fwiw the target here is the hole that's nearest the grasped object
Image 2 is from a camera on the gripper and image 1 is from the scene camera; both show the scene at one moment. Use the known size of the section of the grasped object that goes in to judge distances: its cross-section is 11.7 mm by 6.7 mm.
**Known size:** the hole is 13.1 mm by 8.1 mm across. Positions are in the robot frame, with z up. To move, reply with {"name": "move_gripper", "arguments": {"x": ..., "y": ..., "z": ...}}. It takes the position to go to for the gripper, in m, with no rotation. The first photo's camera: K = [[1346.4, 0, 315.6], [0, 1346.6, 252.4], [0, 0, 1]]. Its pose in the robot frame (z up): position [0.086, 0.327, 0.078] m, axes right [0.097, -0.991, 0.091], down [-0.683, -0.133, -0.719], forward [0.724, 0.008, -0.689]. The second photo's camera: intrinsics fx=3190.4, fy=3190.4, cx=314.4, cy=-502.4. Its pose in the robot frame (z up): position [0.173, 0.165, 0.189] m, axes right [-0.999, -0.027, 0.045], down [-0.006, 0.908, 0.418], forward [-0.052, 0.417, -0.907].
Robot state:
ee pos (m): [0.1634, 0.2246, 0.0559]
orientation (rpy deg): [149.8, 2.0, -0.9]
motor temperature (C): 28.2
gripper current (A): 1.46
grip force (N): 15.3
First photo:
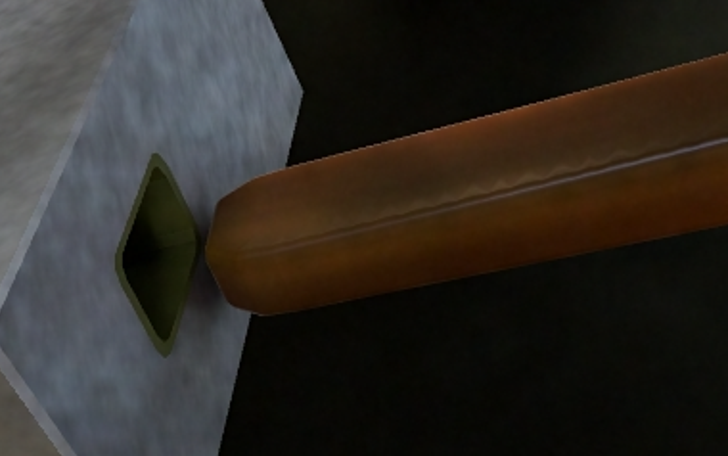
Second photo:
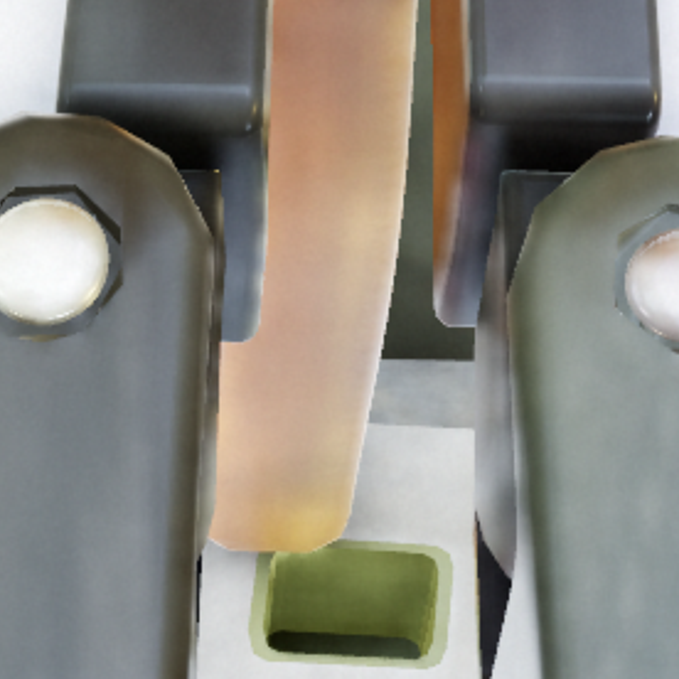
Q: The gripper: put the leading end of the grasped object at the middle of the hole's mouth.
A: {"name": "move_gripper", "arguments": {"x": 0.1576, "y": 0.2284, "z": 0.0609}}
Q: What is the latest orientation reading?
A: [149.8, 2.0, -0.9]
